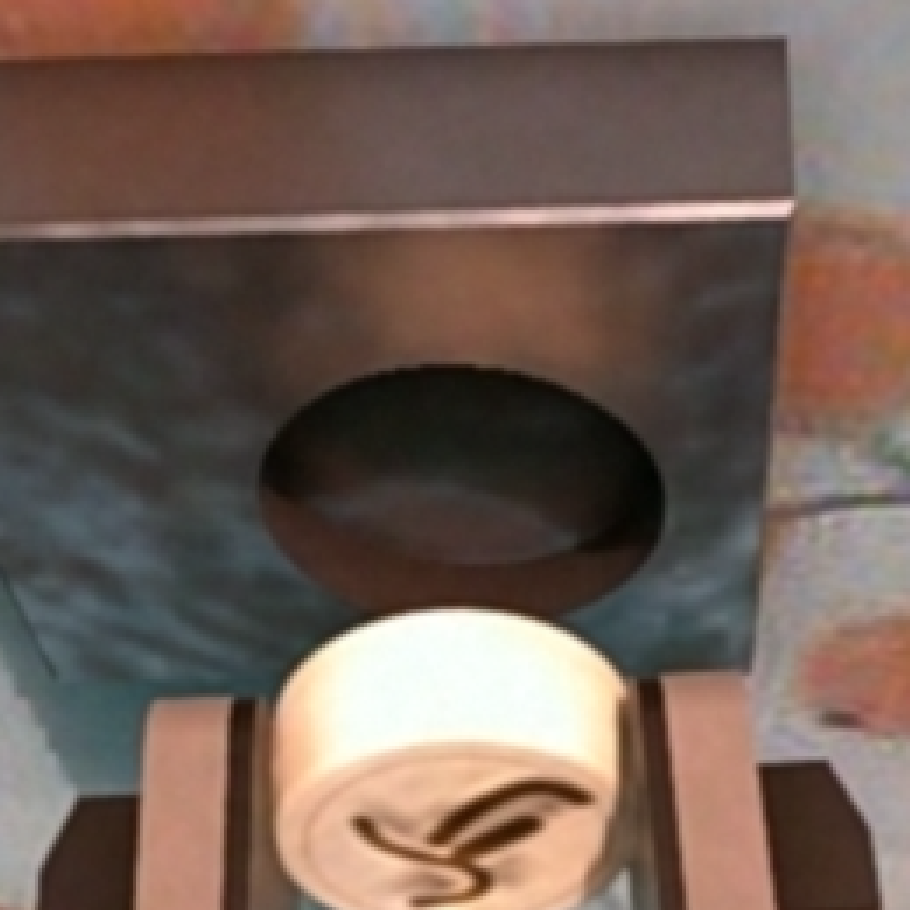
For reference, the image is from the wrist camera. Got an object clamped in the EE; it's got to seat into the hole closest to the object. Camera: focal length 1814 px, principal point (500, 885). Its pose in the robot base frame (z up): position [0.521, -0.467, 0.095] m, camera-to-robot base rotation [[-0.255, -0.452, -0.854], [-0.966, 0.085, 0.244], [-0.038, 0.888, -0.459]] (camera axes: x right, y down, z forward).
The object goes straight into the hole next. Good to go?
Not yet. Tilt the object's back end 4° left and 5° away from the camera, pivoting on its leading end. Move the object 7.3 mm toward the camera. Then guide it straight in.
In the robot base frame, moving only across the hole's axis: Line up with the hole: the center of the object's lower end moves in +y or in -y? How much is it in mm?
1.9 mm -y
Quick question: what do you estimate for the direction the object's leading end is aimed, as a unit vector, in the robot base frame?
[-0.06, 0.09, -0.99]
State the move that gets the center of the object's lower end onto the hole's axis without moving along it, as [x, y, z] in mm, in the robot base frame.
[7.1, -1.9, 0.0]
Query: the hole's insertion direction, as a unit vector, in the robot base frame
[0.00, 0.00, -1.00]
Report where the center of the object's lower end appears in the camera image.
(454, 721)
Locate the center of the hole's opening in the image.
(461, 509)
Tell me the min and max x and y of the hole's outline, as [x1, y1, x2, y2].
[258, 364, 665, 629]
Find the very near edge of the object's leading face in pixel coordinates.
(460, 603)
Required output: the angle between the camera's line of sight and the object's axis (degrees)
53
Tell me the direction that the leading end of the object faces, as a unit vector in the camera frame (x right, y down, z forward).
[-0.04, -0.85, 0.53]
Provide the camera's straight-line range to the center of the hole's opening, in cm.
12.6 cm
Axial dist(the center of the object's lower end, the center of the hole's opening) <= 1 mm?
no
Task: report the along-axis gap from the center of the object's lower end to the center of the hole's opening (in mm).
12.4
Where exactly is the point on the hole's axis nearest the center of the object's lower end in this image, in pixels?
(452, 660)
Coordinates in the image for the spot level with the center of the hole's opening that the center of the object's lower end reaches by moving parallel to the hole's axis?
(462, 575)
